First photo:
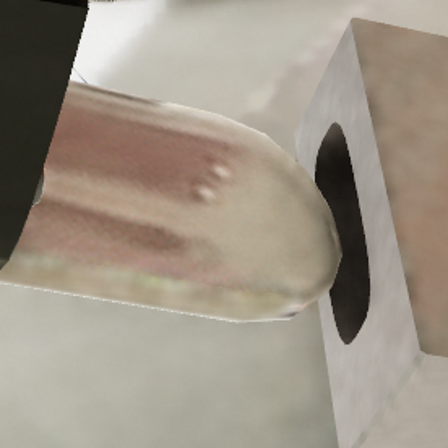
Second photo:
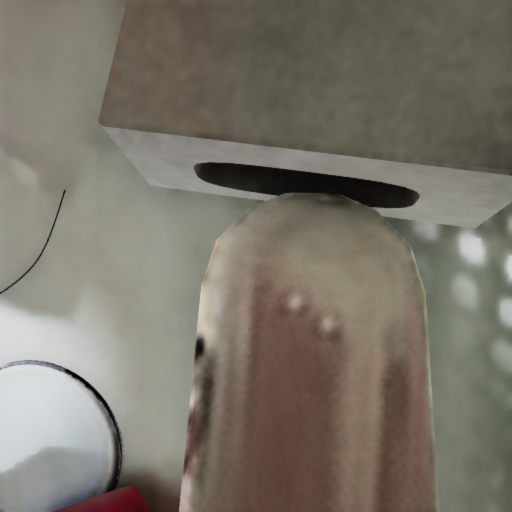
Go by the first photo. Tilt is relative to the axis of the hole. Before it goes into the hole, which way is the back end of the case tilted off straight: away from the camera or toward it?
The back end is tilted 11° toward the camera.
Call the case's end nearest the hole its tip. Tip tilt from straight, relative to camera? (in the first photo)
11° away from the camera.
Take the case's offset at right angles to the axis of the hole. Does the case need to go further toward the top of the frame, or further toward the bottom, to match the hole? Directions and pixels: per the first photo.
Further toward the top
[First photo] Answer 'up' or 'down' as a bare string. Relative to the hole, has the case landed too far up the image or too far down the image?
down
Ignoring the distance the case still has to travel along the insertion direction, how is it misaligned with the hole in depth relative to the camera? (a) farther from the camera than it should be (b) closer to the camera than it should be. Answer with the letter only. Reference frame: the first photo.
b
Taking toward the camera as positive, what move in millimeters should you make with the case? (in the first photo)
-1 mm
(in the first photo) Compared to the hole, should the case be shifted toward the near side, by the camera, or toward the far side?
Toward the far side, 1 mm.
